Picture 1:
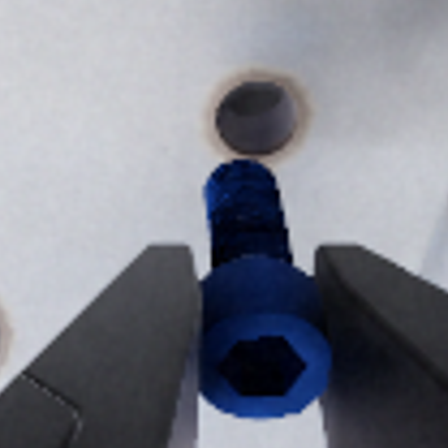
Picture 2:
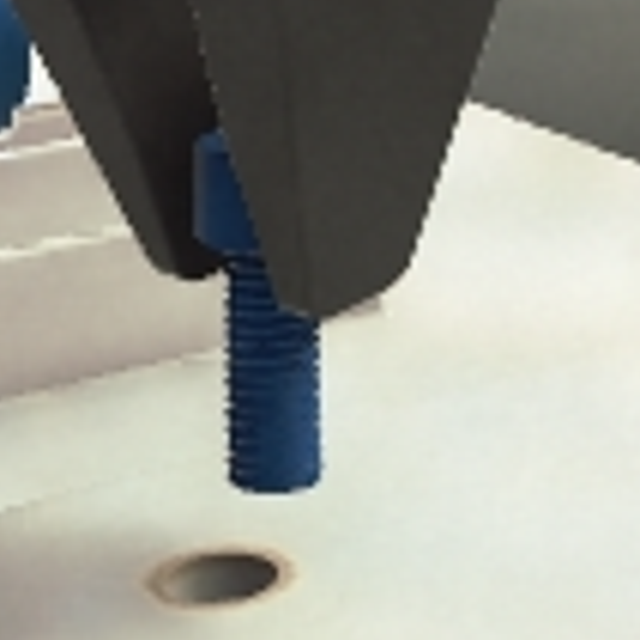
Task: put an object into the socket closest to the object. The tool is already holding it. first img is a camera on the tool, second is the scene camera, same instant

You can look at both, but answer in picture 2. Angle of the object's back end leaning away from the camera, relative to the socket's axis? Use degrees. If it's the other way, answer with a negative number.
+2
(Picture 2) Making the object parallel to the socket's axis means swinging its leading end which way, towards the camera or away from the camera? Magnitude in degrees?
away, 2 deg
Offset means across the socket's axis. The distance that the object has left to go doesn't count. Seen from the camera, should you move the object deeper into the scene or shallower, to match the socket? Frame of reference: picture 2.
Shallower
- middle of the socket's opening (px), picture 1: (256, 119)
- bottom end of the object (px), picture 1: (240, 187)
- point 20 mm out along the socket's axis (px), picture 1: (273, 215)
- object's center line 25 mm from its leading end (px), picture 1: (259, 343)
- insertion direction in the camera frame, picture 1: [0.02, -0.46, 0.89]
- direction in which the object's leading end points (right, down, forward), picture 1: [0.02, -0.50, 0.87]
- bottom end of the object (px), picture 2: (275, 479)
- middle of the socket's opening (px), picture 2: (221, 576)
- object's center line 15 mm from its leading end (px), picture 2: (274, 299)
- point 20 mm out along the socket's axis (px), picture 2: (210, 339)
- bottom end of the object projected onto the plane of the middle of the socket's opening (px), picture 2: (278, 566)
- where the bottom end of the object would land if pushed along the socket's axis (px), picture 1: (236, 154)
